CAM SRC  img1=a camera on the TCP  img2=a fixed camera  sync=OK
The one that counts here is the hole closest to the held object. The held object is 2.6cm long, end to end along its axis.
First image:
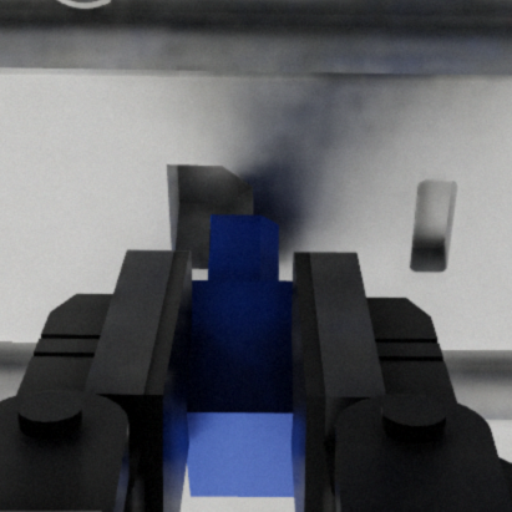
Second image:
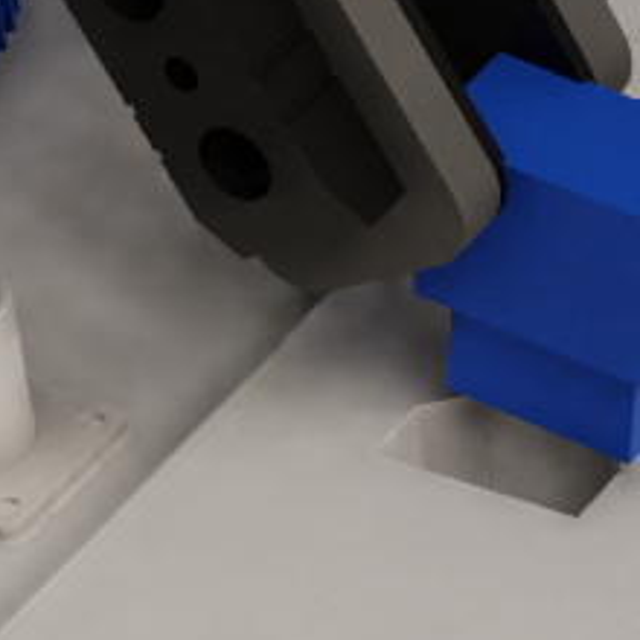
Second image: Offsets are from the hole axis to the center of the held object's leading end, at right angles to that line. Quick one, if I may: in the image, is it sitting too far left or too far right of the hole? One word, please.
right
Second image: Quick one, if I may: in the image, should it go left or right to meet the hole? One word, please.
left
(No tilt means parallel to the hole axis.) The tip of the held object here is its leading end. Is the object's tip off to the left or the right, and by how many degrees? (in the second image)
The left, 7°
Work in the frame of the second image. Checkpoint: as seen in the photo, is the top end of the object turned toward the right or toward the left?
right
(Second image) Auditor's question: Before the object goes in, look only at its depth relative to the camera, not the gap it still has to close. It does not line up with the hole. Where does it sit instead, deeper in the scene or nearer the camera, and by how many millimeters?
Deeper in the scene, 2.0 mm
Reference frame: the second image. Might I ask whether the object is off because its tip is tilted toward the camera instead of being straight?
No
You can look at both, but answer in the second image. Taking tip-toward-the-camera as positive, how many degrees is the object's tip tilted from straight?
-4 degrees
